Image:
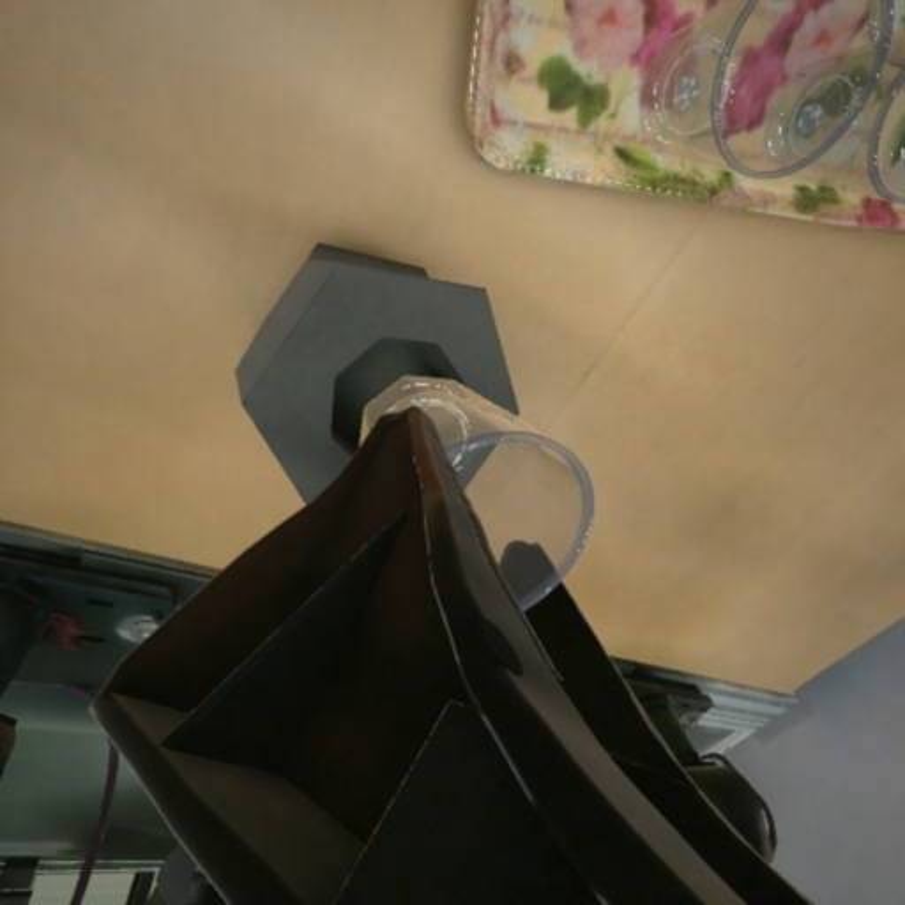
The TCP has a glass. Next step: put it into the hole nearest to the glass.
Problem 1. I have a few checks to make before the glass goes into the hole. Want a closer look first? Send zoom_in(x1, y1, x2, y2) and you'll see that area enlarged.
zoom_in(290, 260, 660, 630)
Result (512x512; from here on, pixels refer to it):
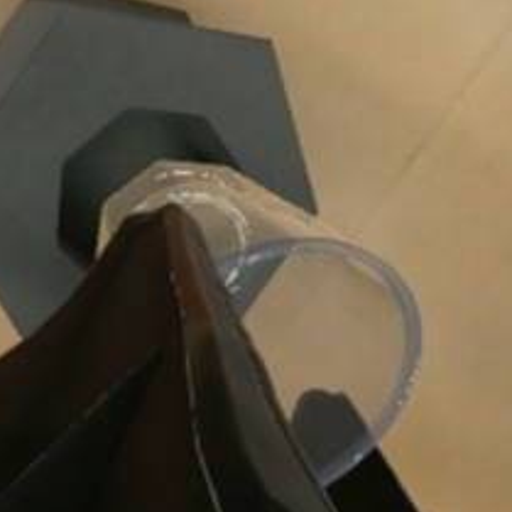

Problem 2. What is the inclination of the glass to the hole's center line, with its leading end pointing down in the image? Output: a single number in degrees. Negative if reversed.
-4

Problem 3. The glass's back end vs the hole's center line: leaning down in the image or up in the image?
Down
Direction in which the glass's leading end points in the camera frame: [-0.33, -0.45, 0.83]

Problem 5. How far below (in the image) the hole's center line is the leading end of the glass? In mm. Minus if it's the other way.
7.5

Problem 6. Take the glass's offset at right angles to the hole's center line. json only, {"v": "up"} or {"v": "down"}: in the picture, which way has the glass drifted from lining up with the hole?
{"v": "down"}
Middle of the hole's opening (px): (155, 207)
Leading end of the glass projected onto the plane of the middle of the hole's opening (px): (169, 230)
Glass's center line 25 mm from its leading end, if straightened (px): (215, 269)
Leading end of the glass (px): (178, 237)
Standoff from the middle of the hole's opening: 7.2 mm

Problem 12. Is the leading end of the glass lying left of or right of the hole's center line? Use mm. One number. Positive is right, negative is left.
4.0

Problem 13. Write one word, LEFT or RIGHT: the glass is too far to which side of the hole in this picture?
RIGHT
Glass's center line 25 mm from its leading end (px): (204, 278)
